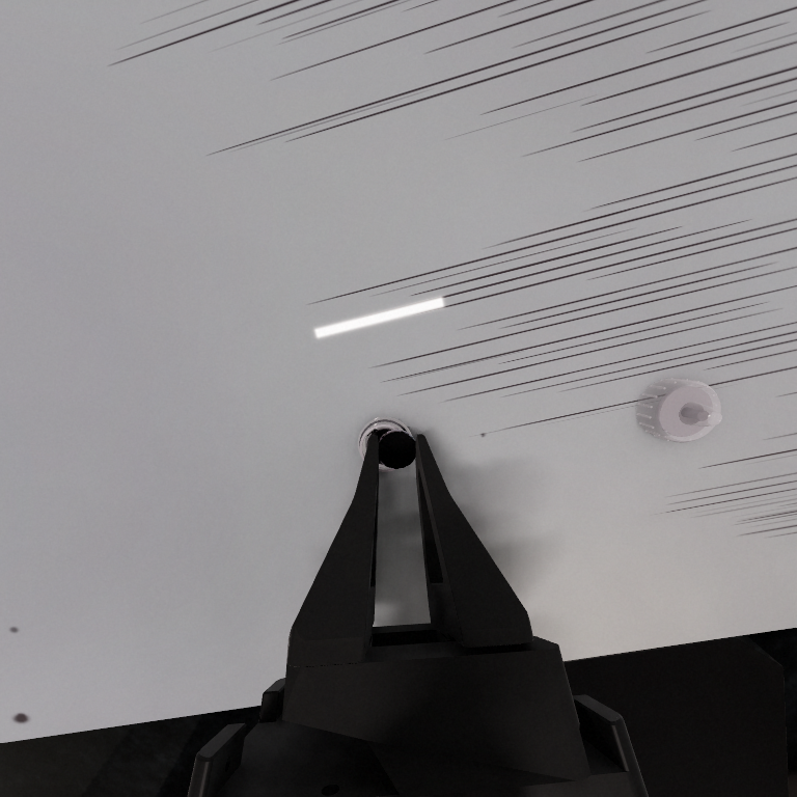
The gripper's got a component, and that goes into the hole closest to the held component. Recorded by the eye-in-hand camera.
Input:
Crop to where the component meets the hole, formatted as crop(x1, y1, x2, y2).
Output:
crop(310, 390, 450, 530)
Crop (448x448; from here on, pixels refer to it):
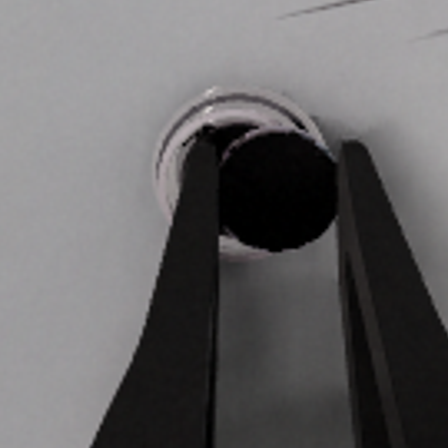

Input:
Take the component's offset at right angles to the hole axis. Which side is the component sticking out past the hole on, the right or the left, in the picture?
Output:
right

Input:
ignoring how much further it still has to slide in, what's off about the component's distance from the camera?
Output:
it's too close

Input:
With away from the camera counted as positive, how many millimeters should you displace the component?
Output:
2.6 mm
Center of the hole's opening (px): (236, 186)
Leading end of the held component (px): (276, 185)
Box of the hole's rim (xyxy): [167, 119, 306, 252]
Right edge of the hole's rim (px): (305, 201)
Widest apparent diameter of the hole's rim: 140 px
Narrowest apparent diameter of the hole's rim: 133 px
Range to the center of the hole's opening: 15.0 cm
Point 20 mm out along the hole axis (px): (223, 234)
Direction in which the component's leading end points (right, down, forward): [-0.06, -0.19, 0.98]
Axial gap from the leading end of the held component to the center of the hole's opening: 2.7 mm
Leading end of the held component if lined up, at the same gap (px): (235, 192)
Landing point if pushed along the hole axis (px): (277, 179)
